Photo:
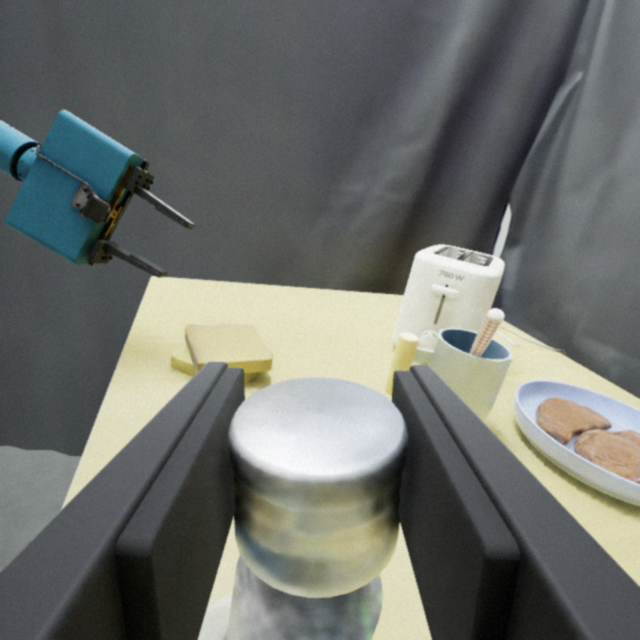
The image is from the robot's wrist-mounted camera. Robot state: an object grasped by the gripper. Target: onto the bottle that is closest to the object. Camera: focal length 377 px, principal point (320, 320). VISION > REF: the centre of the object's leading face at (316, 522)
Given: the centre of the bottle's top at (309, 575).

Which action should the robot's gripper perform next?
Swing the object's top 9 degrees to the right and 3 degrees nearer to the camera, pivoting on its bottom. Shift the object 1.0 mm to the right and 3.0 mm nearer to the camera. Then guide it straight on.
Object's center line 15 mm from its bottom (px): (318, 452)
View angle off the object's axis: 44 degrees
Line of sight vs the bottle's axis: 35 degrees
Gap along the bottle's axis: 9.8 mm
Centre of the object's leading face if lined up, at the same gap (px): (318, 538)
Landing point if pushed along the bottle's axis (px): (308, 558)
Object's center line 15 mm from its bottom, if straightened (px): (331, 457)
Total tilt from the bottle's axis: 10 degrees
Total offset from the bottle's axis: 3.2 mm
